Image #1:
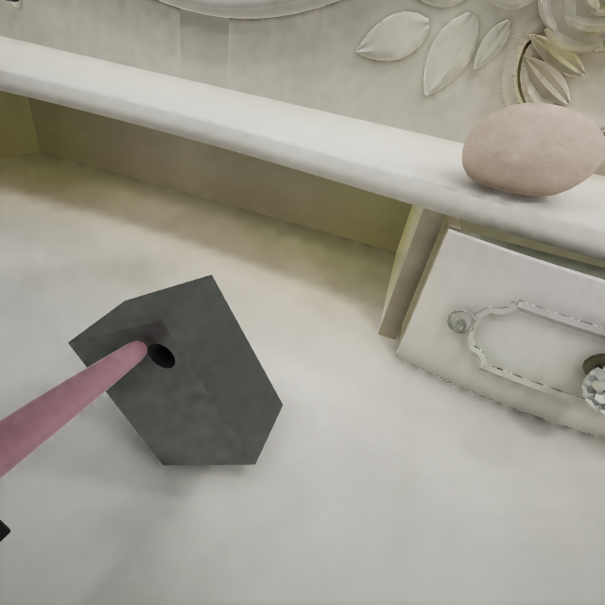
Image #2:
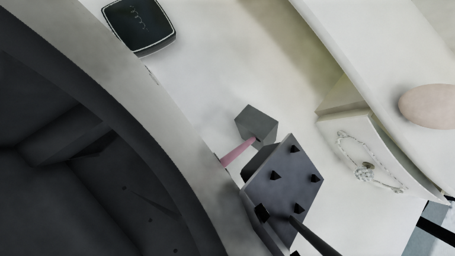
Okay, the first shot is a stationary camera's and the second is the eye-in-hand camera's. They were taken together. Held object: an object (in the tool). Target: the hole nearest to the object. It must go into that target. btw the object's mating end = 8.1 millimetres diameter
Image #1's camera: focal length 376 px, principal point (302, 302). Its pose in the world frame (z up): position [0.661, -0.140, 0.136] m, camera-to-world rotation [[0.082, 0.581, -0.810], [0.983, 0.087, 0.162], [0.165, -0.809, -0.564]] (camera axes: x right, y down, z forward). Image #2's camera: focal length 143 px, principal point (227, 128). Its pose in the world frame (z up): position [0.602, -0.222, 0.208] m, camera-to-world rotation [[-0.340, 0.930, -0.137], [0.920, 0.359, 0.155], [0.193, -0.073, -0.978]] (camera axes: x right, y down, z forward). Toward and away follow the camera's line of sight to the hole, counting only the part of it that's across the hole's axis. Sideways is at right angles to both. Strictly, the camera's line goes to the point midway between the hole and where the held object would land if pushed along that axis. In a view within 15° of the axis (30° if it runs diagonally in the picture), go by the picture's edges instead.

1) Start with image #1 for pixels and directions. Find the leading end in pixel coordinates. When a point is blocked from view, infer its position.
(143, 345)
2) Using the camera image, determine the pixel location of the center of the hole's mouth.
(161, 356)
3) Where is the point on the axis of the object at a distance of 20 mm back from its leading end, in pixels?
(78, 392)
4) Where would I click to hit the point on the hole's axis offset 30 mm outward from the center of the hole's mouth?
(79, 441)
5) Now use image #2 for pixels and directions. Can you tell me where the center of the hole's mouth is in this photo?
(257, 139)
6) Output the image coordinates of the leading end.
(255, 137)
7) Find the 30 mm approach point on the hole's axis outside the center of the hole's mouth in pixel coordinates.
(240, 160)
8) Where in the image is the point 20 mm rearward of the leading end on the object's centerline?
(240, 148)
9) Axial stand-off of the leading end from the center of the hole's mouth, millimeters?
1 mm
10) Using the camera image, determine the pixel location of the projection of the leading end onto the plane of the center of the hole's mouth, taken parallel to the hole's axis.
(255, 136)
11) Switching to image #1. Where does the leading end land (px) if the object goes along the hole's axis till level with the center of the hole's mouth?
(146, 343)
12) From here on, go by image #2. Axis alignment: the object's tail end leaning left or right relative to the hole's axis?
left
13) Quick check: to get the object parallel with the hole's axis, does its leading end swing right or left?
left
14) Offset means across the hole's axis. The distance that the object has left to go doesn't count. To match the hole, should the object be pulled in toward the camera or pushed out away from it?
Pushed out
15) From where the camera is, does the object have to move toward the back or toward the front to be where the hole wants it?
back
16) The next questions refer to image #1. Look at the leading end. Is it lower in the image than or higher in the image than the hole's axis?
higher
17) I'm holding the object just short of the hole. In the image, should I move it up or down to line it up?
down
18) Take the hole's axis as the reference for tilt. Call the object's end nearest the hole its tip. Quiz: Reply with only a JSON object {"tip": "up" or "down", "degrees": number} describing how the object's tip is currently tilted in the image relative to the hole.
{"tip": "down", "degrees": 7.4}
